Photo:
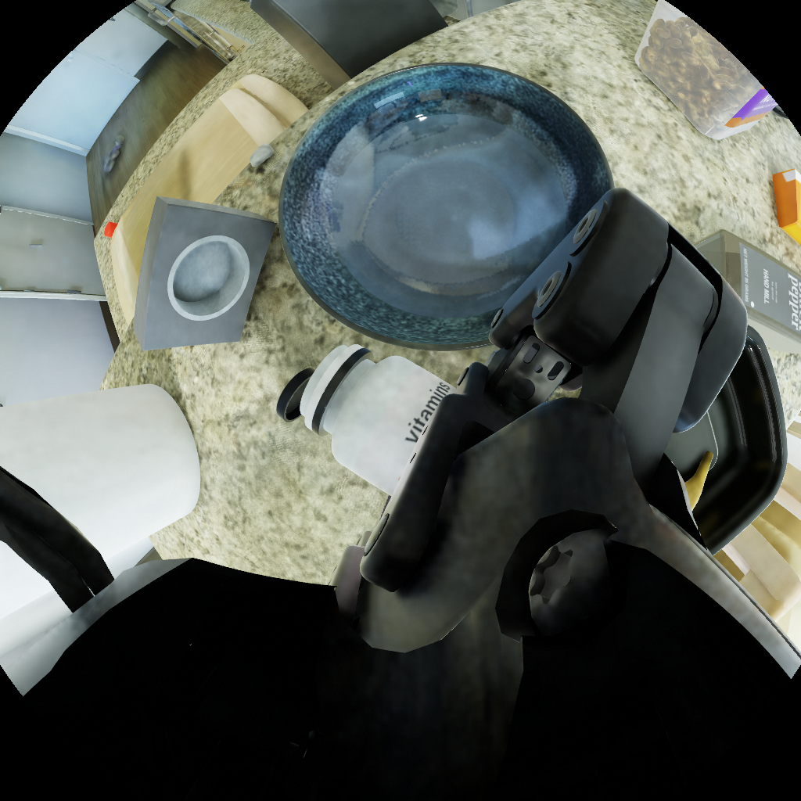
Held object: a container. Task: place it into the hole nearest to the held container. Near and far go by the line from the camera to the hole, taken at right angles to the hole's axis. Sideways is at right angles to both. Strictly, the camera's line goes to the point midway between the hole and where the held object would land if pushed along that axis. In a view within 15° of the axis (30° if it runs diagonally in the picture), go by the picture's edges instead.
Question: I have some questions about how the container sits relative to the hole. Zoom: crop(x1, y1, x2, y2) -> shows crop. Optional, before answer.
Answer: crop(180, 150, 550, 520)
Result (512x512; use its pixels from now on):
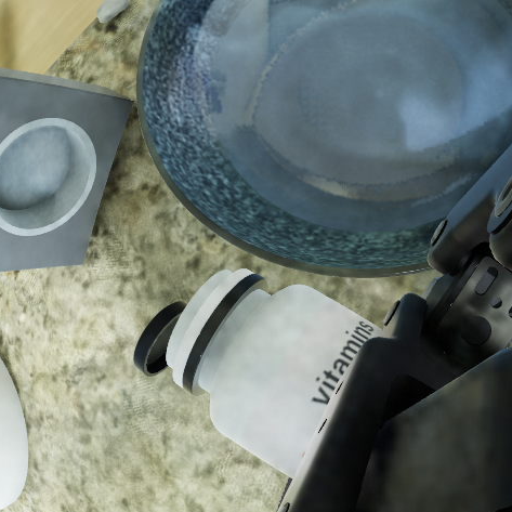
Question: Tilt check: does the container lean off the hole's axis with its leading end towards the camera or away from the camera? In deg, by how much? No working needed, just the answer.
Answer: towards, 14°
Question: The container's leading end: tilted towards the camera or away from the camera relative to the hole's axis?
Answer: towards
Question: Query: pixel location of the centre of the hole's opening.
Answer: (41, 179)
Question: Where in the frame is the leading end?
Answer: (200, 319)
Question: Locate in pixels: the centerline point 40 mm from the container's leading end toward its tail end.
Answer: (314, 389)
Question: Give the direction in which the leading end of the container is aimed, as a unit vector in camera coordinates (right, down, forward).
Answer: [-0.85, -0.52, 0.08]
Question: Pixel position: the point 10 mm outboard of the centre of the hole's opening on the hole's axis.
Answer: (49, 186)
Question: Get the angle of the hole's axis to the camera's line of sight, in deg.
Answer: 31°
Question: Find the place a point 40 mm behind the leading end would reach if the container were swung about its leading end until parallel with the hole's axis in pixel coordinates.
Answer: (296, 404)
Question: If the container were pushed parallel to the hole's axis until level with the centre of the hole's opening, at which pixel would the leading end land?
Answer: (44, 173)
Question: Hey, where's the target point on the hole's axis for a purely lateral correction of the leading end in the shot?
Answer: (195, 327)
